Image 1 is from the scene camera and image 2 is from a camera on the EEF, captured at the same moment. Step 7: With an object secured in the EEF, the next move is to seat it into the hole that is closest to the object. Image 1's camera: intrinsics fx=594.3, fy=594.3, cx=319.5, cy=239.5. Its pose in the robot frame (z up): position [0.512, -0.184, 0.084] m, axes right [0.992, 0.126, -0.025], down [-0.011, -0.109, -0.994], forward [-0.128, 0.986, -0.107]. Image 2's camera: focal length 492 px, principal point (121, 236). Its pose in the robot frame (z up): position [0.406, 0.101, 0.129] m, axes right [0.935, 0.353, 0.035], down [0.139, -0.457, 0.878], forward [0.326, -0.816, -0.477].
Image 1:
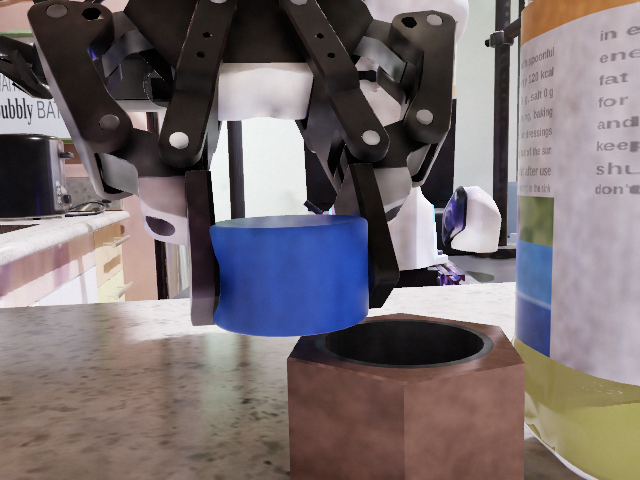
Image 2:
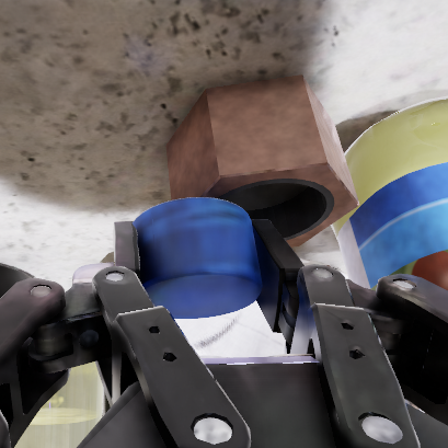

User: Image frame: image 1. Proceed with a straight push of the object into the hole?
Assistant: No. Move the object 30 mm right and 2 mm away from the camera. Then push it straight in.
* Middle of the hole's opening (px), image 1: (402, 340)
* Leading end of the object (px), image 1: (291, 316)
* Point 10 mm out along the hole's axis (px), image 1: (401, 304)
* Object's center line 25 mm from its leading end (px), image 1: (287, 224)
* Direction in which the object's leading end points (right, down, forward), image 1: [0.03, 0.99, 0.12]
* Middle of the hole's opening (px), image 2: (264, 216)
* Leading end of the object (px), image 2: (189, 228)
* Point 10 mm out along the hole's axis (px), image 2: (269, 240)
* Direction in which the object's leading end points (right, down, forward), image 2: [-0.02, -0.88, 0.47]
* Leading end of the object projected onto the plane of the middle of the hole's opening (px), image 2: (187, 209)
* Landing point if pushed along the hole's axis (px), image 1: (291, 343)
